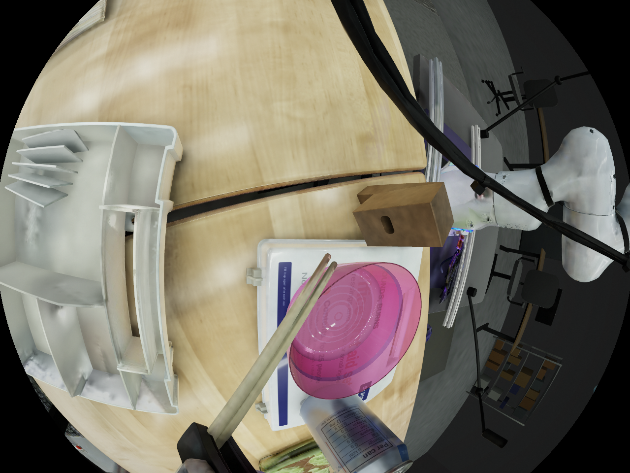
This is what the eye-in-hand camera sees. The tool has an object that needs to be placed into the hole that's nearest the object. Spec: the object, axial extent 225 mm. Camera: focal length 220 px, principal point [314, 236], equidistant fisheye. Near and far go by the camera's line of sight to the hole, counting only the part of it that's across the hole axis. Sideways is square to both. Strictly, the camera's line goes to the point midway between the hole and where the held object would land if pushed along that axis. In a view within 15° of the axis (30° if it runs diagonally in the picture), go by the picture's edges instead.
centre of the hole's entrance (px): [387, 225]
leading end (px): [332, 258]
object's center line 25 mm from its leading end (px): [310, 293]
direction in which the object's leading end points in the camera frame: [0.49, -0.69, 0.54]
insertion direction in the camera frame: [0.67, -0.54, 0.51]
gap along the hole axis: 52.3 mm
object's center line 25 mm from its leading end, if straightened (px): [302, 286]
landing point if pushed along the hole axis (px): [377, 214]

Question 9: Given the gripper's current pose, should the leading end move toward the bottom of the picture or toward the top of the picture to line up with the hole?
down

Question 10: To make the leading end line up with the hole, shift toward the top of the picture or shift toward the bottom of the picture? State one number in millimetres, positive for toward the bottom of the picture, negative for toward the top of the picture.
10.2

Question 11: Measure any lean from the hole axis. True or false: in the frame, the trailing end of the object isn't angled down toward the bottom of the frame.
False

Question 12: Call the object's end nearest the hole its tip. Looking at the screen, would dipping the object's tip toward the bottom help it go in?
Yes
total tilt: 14°
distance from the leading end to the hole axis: 10.2 mm
